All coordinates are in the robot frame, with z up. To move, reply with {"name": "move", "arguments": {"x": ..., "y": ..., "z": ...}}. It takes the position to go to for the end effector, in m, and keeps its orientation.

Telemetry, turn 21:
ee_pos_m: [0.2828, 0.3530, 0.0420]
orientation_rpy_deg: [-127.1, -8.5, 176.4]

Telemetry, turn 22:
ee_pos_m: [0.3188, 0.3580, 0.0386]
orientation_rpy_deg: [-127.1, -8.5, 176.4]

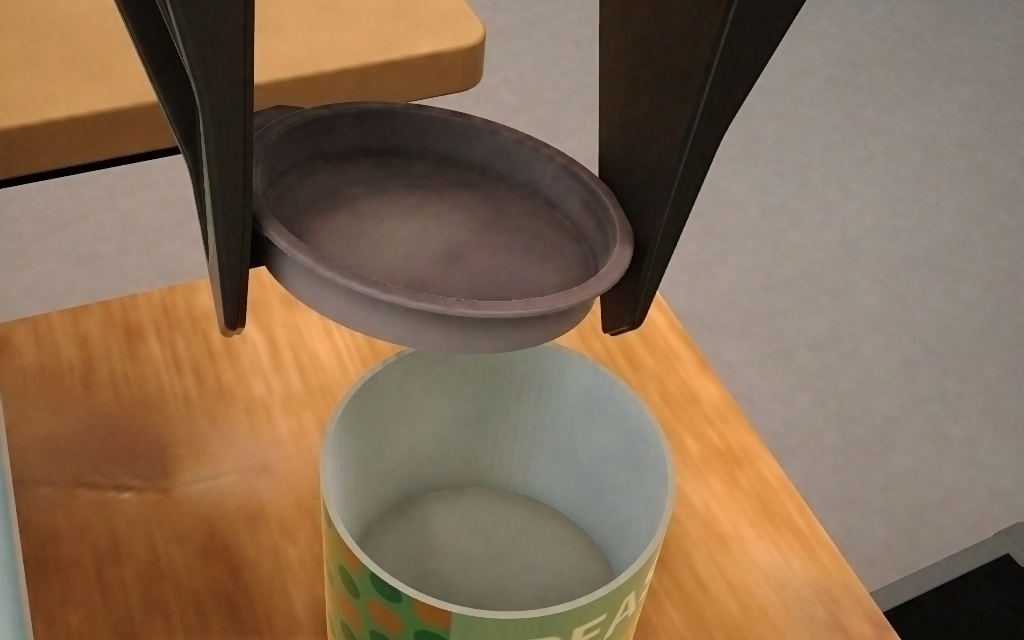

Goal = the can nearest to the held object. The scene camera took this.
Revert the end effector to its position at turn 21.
{"name": "move", "arguments": {"x": 0.2828, "y": 0.3530, "z": 0.0420}}
